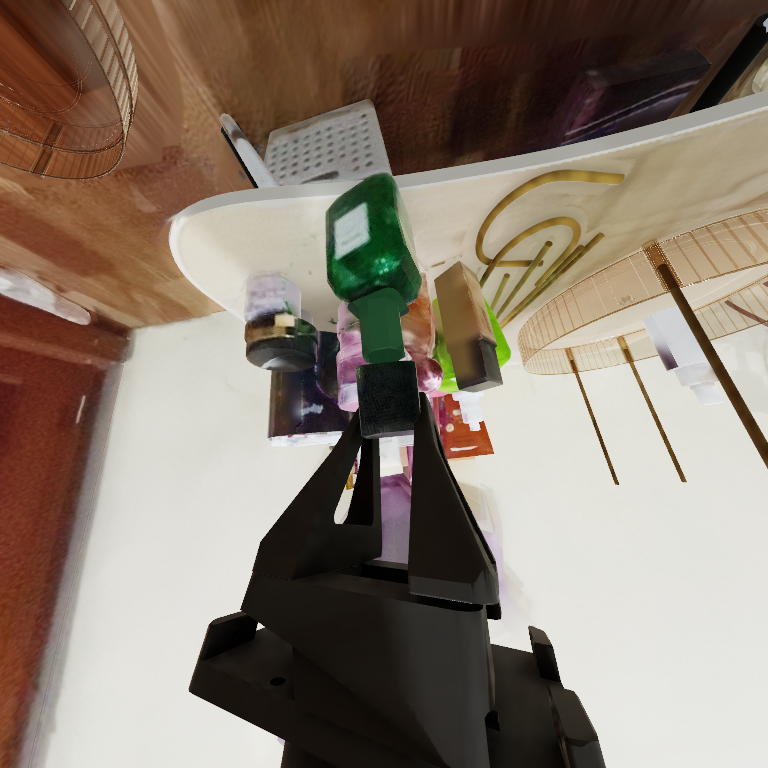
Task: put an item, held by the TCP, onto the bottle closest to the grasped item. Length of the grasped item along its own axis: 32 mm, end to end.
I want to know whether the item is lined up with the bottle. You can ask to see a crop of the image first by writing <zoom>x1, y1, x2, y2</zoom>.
<zoom>330, 320, 460, 450</zoom>
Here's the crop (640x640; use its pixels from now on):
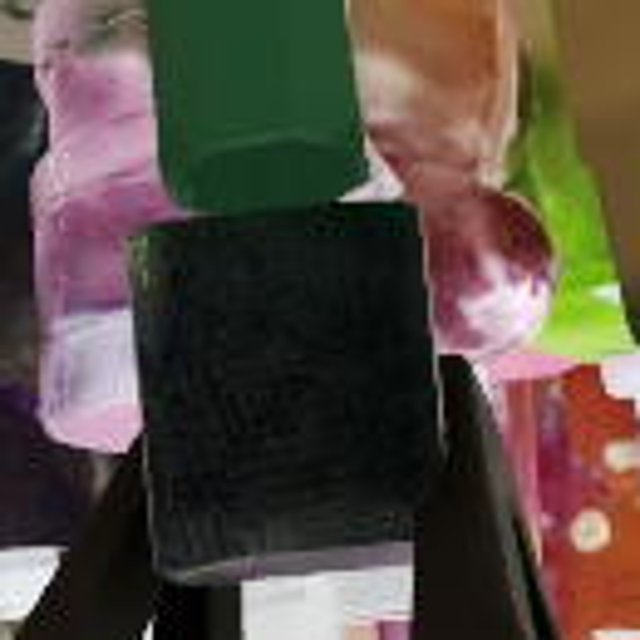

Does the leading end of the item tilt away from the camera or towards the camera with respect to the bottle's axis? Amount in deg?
1 deg away

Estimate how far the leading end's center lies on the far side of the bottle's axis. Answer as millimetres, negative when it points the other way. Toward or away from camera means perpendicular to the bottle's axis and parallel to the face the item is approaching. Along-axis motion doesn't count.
0

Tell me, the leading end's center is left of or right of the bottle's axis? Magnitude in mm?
0 mm

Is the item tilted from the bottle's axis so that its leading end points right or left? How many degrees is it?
1 deg right

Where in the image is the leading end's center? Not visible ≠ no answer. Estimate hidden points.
(277, 261)

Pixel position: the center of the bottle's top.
(268, 181)

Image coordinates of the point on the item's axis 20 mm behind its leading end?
(295, 444)

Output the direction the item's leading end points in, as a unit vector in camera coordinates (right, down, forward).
[-0.09, -0.95, 0.30]

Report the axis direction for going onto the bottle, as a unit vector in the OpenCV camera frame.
[-0.10, -0.95, 0.29]

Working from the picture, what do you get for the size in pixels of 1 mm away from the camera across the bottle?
3.7

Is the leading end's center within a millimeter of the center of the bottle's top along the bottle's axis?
no

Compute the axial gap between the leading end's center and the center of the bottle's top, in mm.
9

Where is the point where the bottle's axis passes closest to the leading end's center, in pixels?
(277, 261)

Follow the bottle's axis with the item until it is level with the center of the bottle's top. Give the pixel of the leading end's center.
(268, 180)
